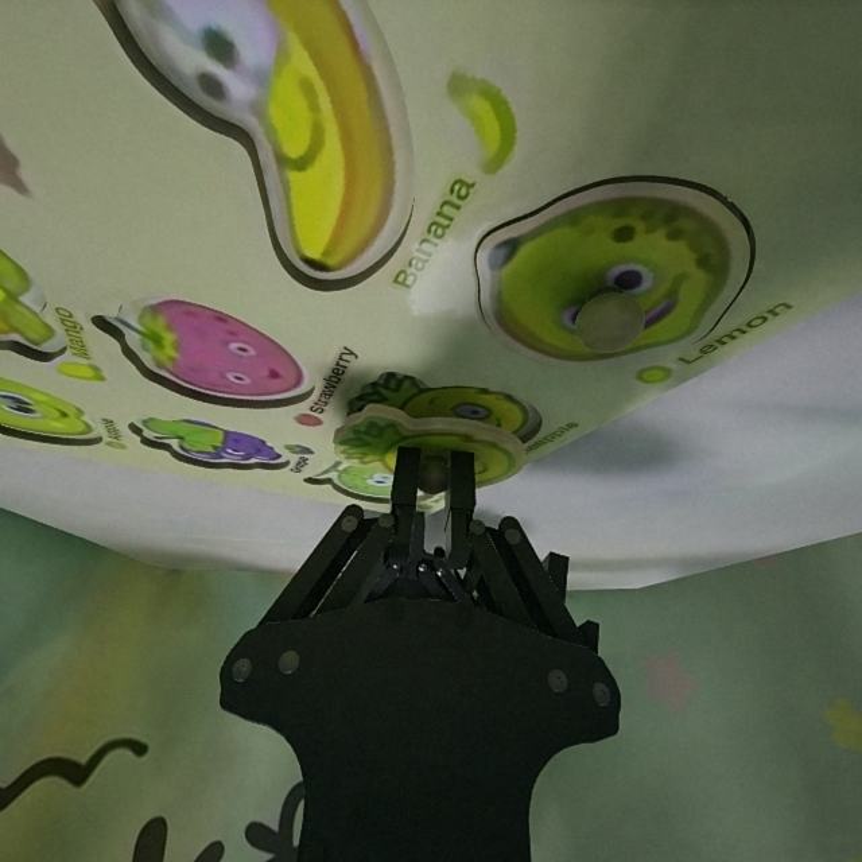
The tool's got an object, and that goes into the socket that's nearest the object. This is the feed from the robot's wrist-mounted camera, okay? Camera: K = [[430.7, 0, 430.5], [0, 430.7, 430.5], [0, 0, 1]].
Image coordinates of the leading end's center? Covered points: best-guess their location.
[430, 448]
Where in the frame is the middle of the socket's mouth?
[444, 422]
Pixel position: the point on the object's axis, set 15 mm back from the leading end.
[427, 490]
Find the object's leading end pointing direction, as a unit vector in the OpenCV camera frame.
[0.06, -0.89, 0.46]
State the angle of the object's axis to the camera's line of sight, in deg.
65°
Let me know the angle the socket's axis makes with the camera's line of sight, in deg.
62°
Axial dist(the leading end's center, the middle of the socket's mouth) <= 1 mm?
No
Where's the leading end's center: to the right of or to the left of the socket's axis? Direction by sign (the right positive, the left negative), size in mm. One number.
-4.5
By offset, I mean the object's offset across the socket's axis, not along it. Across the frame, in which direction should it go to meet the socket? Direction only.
right
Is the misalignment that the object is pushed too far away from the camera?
Yes
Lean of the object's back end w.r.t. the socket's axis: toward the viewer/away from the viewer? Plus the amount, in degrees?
Toward, 1°
